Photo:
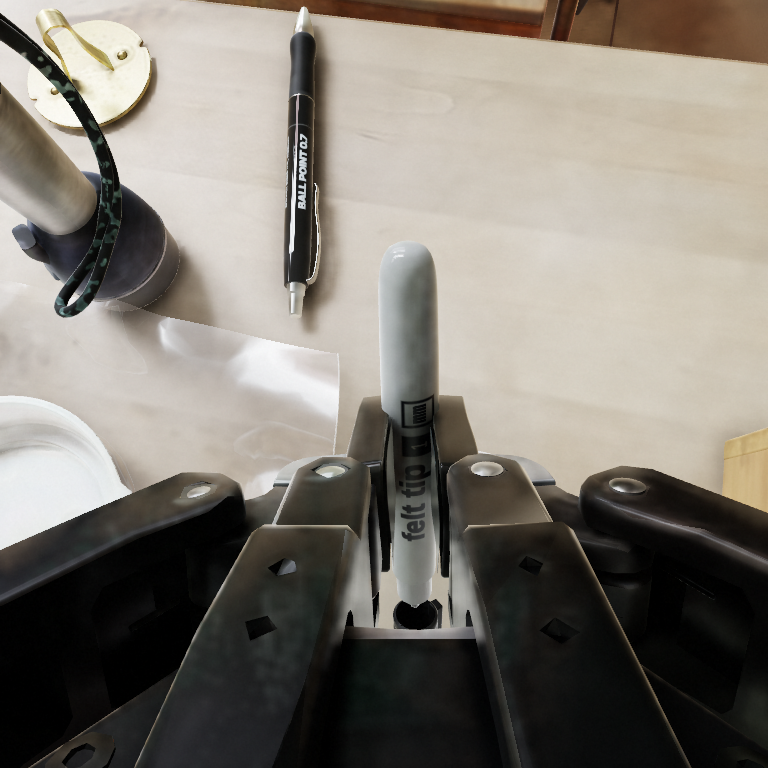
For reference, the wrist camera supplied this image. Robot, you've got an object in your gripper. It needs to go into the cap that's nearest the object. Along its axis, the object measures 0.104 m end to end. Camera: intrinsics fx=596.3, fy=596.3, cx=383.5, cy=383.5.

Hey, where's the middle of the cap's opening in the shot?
(415, 613)
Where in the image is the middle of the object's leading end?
(414, 605)
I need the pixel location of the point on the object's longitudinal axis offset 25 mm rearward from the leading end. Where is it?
(413, 546)
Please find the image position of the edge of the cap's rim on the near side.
(415, 630)
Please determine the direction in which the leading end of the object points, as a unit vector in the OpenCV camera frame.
[0.04, 0.80, 0.59]
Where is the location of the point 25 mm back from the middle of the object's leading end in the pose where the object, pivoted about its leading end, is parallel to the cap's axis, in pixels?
(414, 537)
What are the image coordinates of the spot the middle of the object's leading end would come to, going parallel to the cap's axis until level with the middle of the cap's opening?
(414, 613)
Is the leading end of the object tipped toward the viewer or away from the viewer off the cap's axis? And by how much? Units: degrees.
7 deg away
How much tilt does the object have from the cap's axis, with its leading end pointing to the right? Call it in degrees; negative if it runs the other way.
0
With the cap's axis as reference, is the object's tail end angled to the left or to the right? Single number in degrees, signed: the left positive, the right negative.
0
